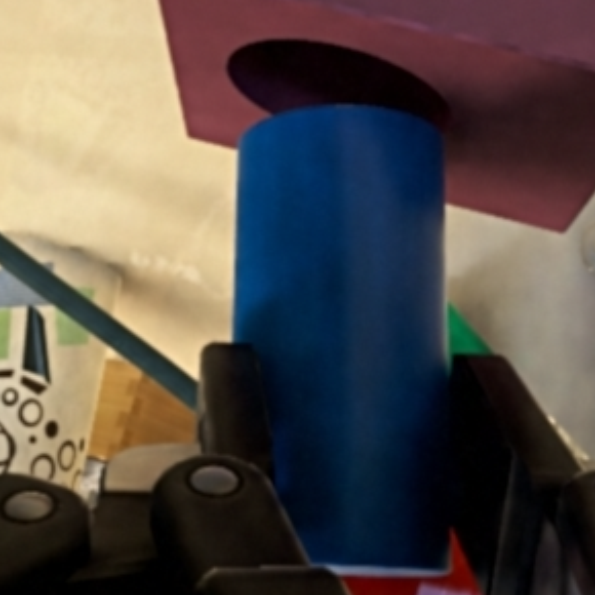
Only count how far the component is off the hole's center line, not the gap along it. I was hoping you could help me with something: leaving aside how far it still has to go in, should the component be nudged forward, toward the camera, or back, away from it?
forward
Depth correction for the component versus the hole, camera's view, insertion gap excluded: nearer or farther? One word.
nearer
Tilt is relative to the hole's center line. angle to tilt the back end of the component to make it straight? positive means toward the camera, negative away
-2°
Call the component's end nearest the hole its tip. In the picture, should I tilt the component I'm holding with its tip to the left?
No
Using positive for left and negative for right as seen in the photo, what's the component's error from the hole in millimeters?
-2.3 mm
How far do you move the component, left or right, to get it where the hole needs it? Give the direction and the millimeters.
2.3 mm left
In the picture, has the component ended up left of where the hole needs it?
No
